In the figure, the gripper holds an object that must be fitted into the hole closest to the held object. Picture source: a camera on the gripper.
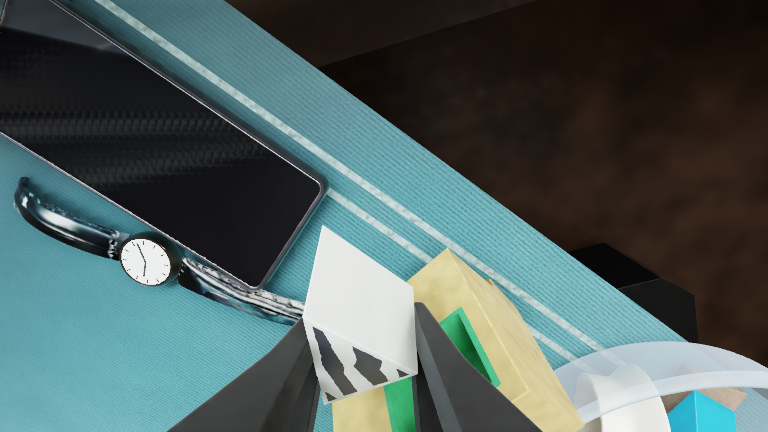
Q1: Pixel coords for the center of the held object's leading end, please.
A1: [369, 345]
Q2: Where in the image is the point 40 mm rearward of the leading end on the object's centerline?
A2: [269, 295]
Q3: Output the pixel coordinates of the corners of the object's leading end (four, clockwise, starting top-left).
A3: [335, 325], [414, 287], [419, 374], [324, 405]
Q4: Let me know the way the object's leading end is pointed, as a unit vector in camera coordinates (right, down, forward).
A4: [0.68, 0.54, 0.50]
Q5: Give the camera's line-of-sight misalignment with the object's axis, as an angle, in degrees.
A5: 50.8°
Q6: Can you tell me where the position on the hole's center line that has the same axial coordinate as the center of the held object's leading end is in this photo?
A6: [375, 346]
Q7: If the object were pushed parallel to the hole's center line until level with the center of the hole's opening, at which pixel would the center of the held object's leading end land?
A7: [424, 373]
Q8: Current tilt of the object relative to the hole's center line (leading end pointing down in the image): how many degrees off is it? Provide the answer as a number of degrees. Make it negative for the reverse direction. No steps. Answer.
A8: -0.2
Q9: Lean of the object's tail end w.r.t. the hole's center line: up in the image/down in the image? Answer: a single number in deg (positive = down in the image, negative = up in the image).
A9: 0.2
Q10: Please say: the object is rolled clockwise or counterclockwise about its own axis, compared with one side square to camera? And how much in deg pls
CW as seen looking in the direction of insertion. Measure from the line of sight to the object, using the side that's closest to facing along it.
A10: Counterclockwise, 33.5°
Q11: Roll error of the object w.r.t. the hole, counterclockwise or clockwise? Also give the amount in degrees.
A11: Clockwise, 16.2°
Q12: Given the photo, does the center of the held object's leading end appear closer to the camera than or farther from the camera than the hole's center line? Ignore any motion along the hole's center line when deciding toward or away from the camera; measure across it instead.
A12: Farther
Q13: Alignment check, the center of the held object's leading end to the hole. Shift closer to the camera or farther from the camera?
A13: Closer
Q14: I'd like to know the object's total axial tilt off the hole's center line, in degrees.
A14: 0.2°
